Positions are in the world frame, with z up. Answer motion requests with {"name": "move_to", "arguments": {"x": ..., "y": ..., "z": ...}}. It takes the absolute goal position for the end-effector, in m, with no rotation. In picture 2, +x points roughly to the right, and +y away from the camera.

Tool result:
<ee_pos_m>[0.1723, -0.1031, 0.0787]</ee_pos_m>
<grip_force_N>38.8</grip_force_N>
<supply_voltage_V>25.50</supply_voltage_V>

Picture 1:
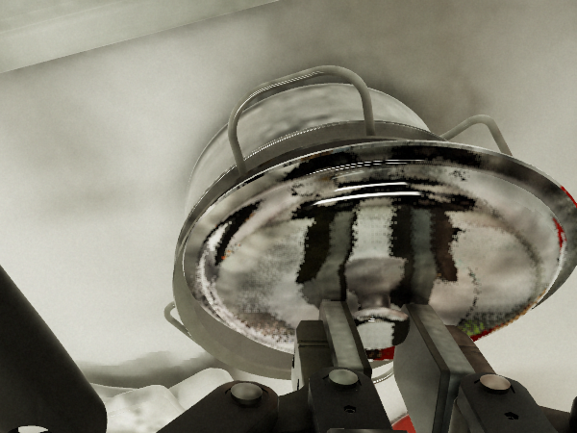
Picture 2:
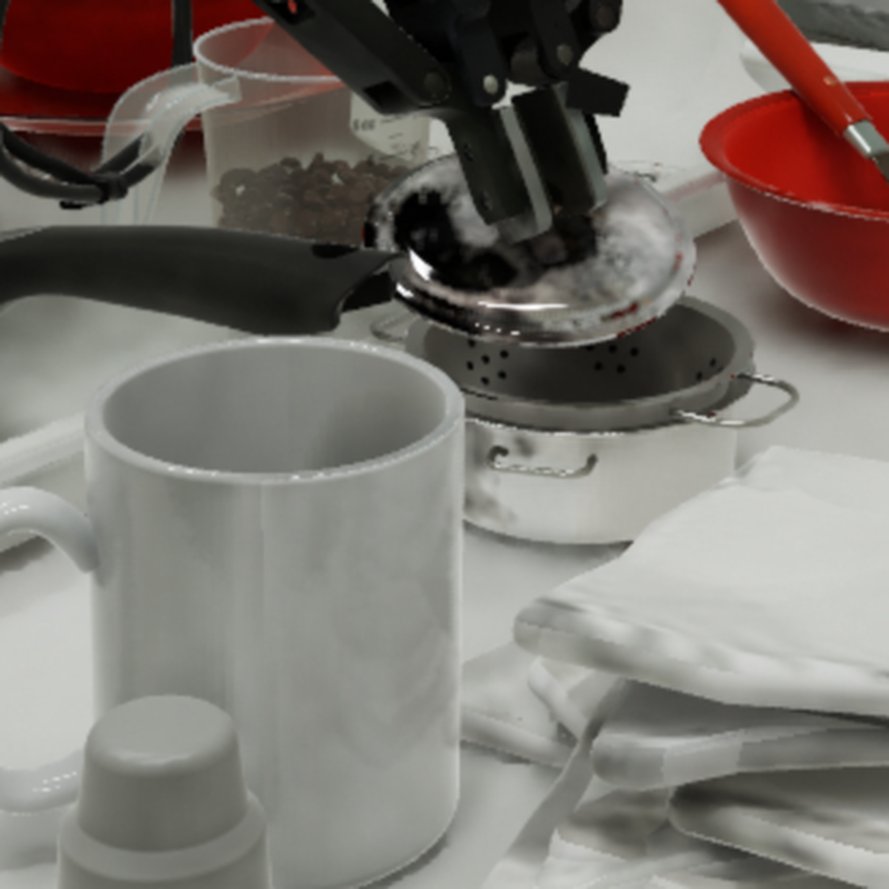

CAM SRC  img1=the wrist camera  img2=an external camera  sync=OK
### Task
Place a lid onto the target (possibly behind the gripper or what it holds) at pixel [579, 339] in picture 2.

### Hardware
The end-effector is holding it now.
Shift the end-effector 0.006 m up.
{"name": "move_to", "arguments": {"x": 0.1723, "y": -0.1031, "z": 0.0847}}
